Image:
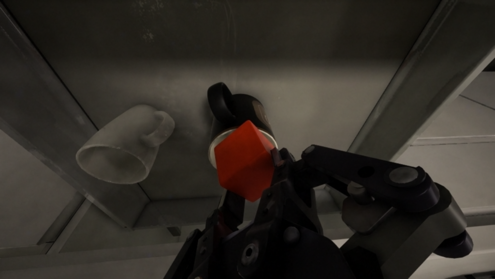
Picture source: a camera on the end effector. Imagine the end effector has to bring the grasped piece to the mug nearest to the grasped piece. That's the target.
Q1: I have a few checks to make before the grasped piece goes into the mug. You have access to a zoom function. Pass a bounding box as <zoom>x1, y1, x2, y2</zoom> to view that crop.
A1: <zoom>150, 40, 340, 230</zoom>
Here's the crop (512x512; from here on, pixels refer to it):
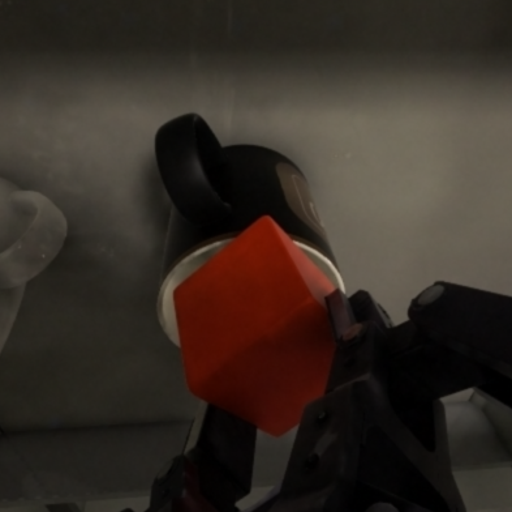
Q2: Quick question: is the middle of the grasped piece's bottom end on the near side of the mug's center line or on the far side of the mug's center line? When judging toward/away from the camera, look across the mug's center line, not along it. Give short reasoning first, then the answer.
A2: Leading end at [255, 285], mug at [252, 310]
Gap along the axis ≈ 12.7 mm
Pushed straight in, it lands at [253, 265]
Its miss has a component of 45.1 px to the near side
Scale that way ≈ 1.57 px/mm
Offset = 45.1 / 1.57 = 28.7 mm
So: Near side
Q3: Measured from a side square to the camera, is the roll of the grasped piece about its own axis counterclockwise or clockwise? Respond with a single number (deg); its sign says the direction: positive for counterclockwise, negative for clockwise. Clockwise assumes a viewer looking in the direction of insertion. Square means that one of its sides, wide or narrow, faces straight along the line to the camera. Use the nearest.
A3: +21
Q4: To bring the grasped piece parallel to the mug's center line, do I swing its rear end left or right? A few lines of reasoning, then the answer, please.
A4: Leading end at [255, 285]
30 mm back along its center line: [276, 336]
If it were straight, that would be at [261, 341]
The difference has a component of 15.2 px right
At about 2.75 px/mm, that's 15.2 / 2.75 = 5.5 mm
Its rear end leans asin(5.5 / 30) = 11° that way, so its leading end points left
So: Left
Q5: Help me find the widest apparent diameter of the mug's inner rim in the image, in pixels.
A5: 178
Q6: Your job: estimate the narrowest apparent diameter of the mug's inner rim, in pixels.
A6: 124
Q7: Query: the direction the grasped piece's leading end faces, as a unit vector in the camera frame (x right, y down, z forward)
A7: [-0.27, -0.59, 0.76]
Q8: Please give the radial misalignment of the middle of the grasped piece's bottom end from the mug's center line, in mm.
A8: 28.8
